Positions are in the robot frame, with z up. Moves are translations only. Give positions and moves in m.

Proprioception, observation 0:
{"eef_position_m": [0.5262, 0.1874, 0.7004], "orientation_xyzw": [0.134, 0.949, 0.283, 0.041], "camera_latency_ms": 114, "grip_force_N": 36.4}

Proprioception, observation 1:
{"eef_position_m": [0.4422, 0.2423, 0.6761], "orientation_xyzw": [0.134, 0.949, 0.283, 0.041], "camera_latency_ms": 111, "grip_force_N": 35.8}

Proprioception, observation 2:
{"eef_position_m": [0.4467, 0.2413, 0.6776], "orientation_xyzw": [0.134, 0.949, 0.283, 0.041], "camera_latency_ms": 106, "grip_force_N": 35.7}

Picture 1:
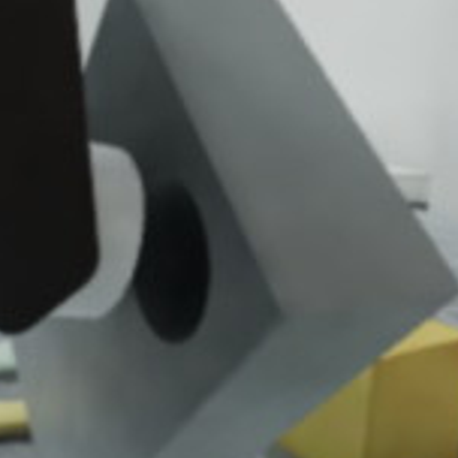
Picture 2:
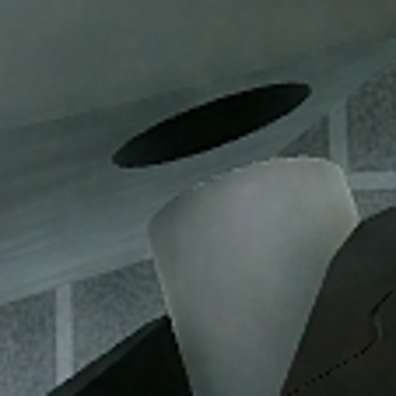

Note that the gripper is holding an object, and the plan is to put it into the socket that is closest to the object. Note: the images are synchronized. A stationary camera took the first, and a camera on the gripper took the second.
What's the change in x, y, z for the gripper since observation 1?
[0.0045, -0.0010, 0.0015]
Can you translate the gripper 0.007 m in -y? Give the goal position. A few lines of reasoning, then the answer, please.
Now at [0.4467, 0.2413, 0.6776]
Move by [0.0000, -0.0070, 0.0000]
x: 0.4467 + 0.0000 = 0.4467
y: 0.2413 - 0.0070 = 0.2343
z: 0.6776 + 0.0000 = 0.6776
Answer: [0.4467, 0.2343, 0.6776]
